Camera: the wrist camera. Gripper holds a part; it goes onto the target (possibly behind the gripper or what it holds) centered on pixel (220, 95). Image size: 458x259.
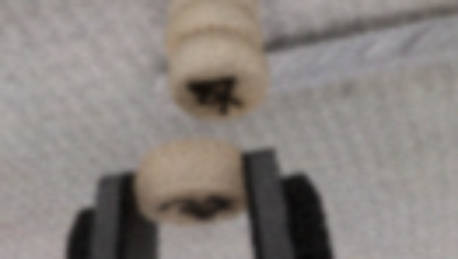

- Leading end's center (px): (193, 159)
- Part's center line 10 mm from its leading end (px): (195, 204)
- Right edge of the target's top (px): (269, 92)
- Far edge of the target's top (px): (220, 123)
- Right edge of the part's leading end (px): (247, 155)
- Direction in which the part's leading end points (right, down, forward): [-0.07, -0.80, 0.59]
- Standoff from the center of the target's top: 16.3 mm
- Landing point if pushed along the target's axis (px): (191, 99)

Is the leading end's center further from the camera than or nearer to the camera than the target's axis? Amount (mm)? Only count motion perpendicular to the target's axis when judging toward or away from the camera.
1.4 mm further

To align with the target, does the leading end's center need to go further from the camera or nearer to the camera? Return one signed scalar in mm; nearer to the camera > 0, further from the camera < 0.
1.4
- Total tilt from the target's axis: 7 degrees
